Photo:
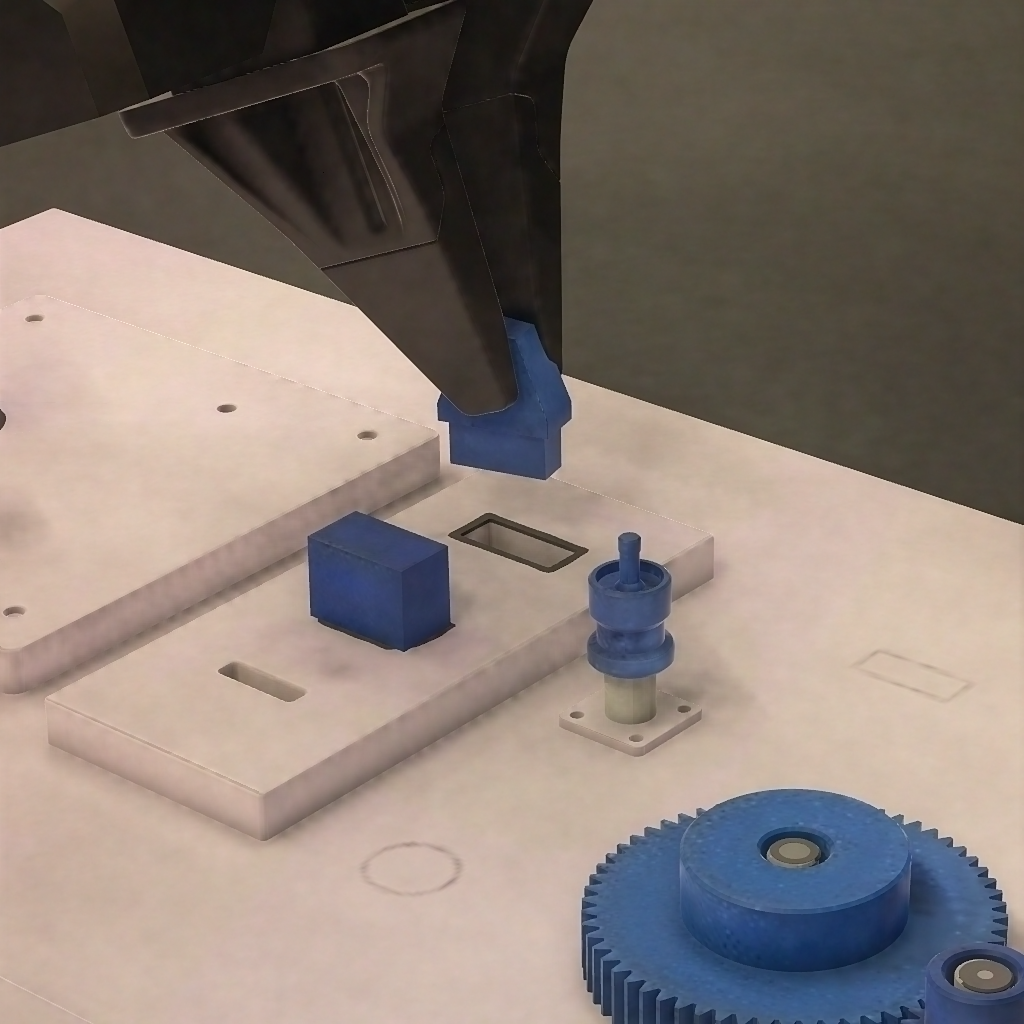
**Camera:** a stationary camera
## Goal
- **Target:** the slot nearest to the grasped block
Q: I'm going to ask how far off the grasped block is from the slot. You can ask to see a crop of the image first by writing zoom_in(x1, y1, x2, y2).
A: zoom_in(380, 380, 660, 660)
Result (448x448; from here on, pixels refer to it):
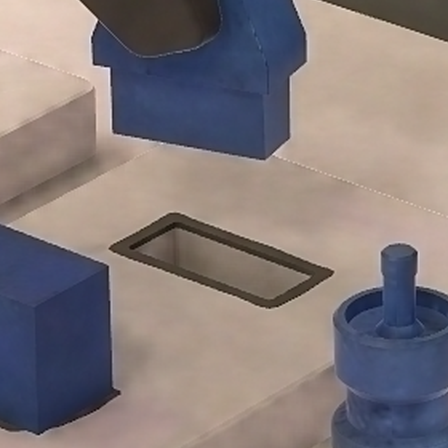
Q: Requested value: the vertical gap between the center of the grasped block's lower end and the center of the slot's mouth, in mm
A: 14
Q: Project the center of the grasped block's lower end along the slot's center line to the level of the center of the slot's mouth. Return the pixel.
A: (203, 252)
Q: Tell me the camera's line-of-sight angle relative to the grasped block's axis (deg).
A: 65
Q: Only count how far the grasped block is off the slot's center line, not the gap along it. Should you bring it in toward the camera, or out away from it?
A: In toward the camera
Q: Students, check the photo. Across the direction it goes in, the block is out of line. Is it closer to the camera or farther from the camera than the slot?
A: Farther
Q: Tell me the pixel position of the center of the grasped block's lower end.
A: (201, 135)
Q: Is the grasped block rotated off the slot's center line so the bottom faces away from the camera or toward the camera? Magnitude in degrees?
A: 1° toward
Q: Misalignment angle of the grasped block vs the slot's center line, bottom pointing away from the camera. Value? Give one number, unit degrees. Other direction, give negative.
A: -1
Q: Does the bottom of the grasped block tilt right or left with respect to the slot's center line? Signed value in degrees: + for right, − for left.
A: 0
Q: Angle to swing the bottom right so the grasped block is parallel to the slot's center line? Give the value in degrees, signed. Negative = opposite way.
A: 0
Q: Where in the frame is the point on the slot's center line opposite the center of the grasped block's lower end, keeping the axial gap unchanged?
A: (220, 143)
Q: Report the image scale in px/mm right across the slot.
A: 9.1
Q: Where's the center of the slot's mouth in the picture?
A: (222, 260)
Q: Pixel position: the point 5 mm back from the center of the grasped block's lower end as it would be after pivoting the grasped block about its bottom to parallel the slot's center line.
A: (200, 94)
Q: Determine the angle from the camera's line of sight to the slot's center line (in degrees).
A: 63
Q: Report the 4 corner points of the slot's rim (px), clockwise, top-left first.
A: (125, 247), (175, 220), (319, 273), (269, 301)
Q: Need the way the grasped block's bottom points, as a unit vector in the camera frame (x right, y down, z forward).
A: [0.02, 0.90, 0.43]
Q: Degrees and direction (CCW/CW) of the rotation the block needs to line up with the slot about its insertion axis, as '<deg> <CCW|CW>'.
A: 15 CW
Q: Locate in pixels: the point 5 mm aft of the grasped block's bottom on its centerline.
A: (200, 94)
